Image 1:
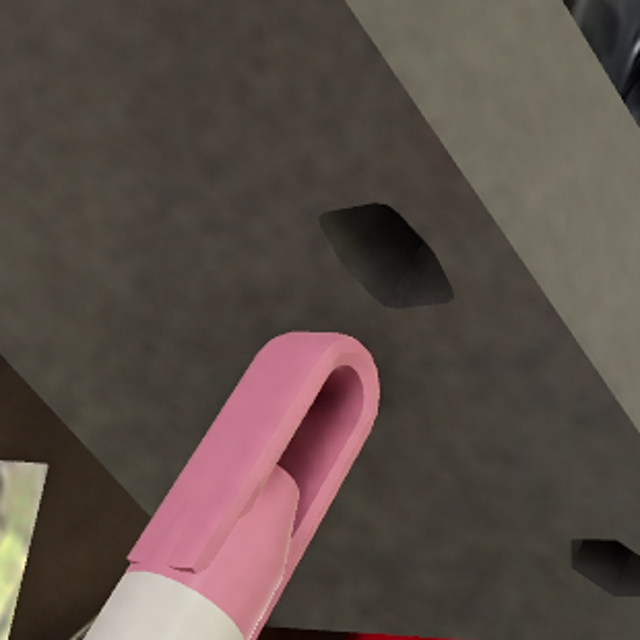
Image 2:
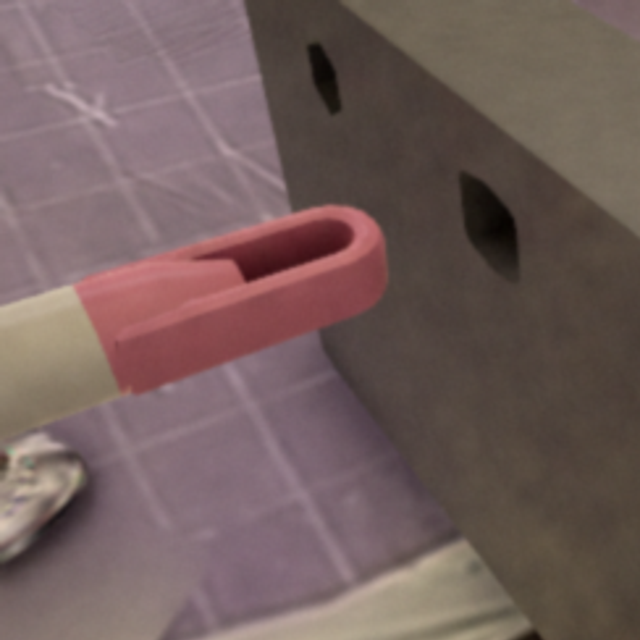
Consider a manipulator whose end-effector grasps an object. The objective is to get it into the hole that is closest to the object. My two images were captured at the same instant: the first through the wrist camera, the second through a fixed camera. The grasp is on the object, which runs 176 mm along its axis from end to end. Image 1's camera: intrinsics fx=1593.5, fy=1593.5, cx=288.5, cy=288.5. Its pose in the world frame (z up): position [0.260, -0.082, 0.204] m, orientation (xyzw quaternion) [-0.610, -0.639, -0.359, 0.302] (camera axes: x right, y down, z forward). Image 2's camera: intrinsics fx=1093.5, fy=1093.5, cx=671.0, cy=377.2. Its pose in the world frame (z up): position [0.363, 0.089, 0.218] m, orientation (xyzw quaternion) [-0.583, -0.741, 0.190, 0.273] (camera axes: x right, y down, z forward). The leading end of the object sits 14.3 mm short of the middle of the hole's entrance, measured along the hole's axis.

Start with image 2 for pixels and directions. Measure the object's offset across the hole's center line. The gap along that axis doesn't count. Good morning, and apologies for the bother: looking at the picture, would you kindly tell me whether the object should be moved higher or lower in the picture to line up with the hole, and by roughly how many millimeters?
Lower, by 2 mm
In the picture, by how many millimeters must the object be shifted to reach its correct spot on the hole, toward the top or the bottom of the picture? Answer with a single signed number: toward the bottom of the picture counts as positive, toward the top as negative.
+2 mm
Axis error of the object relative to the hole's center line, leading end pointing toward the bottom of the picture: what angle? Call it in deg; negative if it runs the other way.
0
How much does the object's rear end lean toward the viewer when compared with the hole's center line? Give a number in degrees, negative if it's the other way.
0
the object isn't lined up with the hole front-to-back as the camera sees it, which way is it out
forward, toward the camera
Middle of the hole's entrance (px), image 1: (386, 257)
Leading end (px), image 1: (340, 348)
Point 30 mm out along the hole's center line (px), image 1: (257, 471)
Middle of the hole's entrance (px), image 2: (489, 227)
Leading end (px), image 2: (381, 245)
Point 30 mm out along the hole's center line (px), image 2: (259, 304)
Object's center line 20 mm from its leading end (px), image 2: (216, 300)
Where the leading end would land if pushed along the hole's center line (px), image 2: (485, 211)
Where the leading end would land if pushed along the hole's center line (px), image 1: (398, 251)
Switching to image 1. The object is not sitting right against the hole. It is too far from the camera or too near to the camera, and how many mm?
Too near to the camera, by 2 mm.
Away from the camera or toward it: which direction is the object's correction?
Away from the camera.
